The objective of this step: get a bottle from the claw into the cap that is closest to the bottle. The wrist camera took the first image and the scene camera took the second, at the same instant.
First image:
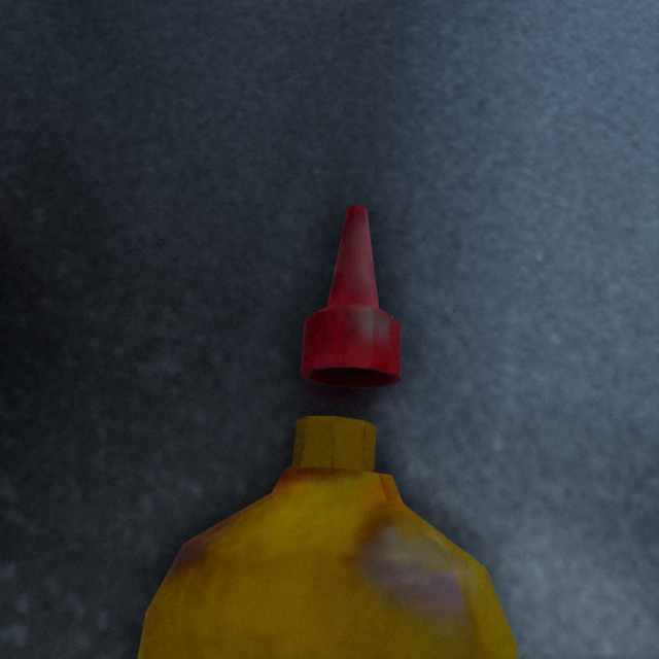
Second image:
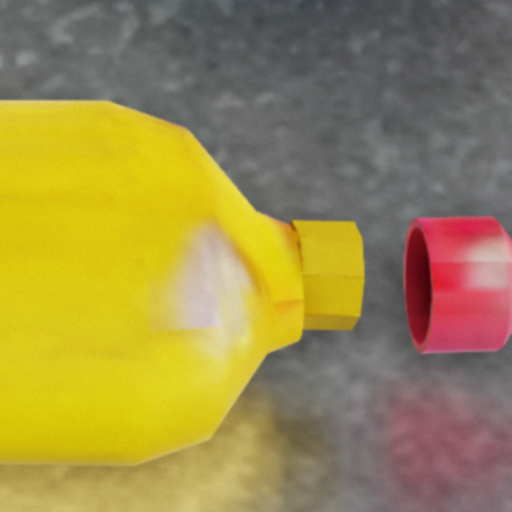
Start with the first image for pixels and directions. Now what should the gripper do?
Swing the bottle's rear end 3 deg away from the camera, pivoting on its leading end. Move the bottle 2.2 mm right. Then slide it straight in.
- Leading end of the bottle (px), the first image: (336, 423)
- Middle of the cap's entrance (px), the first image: (350, 377)
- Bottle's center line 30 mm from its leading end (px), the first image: (322, 598)
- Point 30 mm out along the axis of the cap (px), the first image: (340, 540)
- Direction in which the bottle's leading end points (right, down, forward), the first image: [0.08, -0.93, 0.35]
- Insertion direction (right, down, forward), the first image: [0.07, -0.95, 0.31]
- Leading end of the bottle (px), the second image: (353, 276)
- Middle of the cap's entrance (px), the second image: (419, 285)
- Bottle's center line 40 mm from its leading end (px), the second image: (74, 270)
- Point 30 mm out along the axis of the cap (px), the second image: (211, 290)
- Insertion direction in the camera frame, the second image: [0.98, -0.03, 0.19]
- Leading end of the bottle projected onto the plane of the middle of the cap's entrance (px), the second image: (417, 274)
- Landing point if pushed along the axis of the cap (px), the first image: (339, 376)

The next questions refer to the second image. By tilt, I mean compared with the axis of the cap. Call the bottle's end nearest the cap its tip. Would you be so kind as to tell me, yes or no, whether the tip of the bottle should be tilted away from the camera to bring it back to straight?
No
